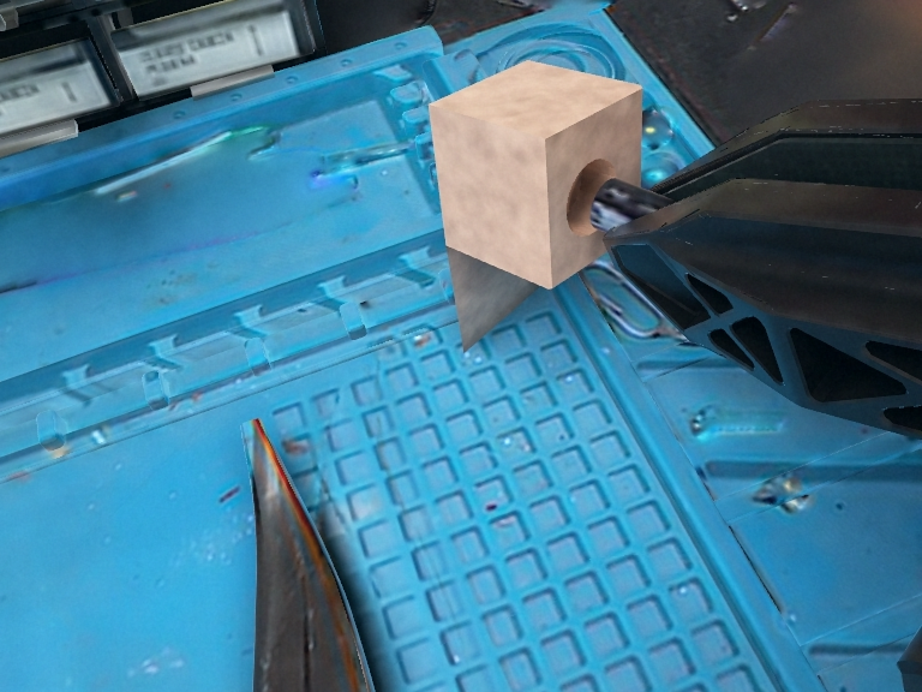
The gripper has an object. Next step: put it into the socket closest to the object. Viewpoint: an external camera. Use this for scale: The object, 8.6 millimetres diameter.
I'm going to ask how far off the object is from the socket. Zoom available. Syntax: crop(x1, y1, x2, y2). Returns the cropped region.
crop(510, 110, 670, 270)
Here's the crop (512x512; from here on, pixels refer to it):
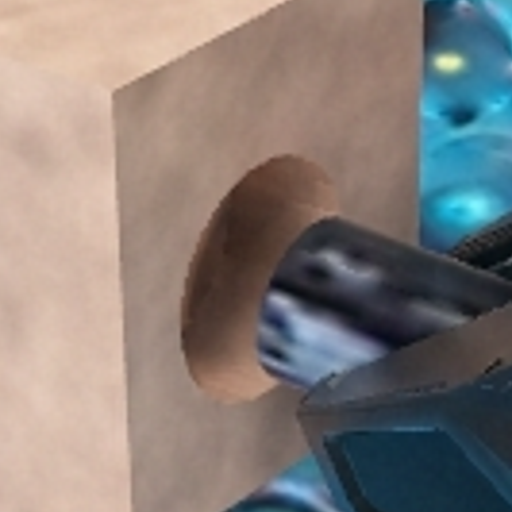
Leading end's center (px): (309, 299)
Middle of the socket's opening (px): (263, 280)
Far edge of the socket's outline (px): (329, 302)
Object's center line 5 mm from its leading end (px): (392, 332)
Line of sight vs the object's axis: 61 degrees
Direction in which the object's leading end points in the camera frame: [-0.72, -0.42, 0.55]
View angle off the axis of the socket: 56 degrees
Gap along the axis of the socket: 3.0 mm
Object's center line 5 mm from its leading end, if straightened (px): (391, 326)
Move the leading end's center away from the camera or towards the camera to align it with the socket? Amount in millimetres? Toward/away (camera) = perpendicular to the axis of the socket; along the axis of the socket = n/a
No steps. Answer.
Away, 0.1 mm
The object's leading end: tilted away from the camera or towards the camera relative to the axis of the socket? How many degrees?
Towards, 4 degrees
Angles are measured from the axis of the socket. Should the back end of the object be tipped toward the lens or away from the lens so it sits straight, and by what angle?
Toward the lens, 4°
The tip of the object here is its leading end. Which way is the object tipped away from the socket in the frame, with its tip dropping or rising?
rising
